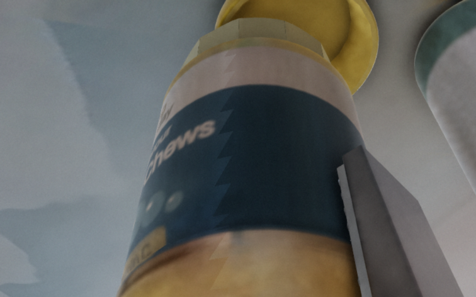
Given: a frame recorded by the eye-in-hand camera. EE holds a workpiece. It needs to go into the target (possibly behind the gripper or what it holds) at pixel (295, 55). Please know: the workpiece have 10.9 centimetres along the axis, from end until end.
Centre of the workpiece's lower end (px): (256, 86)
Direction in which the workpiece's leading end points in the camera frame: [0.01, -0.66, 0.75]
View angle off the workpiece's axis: 34°
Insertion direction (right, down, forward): [-0.04, -0.67, 0.74]
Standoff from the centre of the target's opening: 12.8 mm
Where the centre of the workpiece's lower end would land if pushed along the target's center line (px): (254, 66)
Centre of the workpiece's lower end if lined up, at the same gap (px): (299, 75)
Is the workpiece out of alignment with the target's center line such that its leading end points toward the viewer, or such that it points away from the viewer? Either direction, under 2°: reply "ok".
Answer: ok
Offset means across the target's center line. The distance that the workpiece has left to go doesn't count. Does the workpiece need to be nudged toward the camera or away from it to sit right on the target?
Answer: Toward it
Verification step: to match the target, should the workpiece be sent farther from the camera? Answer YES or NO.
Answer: NO
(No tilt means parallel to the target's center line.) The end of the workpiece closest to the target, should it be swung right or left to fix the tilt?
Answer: It should be swung left.
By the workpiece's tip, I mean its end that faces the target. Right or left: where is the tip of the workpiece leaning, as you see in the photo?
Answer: right
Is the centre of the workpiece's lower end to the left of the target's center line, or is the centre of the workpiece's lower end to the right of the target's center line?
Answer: Left
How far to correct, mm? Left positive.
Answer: -15.3 mm
